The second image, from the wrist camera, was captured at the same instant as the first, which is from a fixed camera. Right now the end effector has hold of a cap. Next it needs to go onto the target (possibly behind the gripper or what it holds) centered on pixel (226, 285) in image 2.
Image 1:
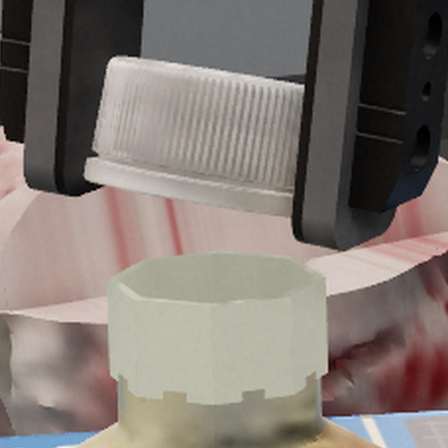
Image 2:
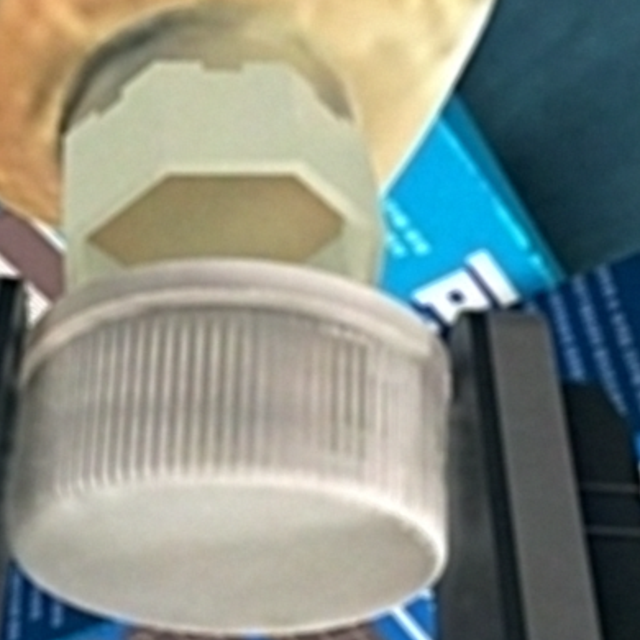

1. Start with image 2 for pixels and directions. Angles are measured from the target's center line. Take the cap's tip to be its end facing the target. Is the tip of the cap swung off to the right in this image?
Yes.
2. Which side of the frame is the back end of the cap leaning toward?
Left
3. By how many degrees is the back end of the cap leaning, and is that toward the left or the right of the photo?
7°, toward the left.
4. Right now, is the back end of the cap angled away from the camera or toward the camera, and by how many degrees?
Away from the camera, 14 degrees
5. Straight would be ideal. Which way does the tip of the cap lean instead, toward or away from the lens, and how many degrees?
Toward the lens, 14°
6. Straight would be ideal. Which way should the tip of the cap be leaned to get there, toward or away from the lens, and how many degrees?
Away from the lens, 14°
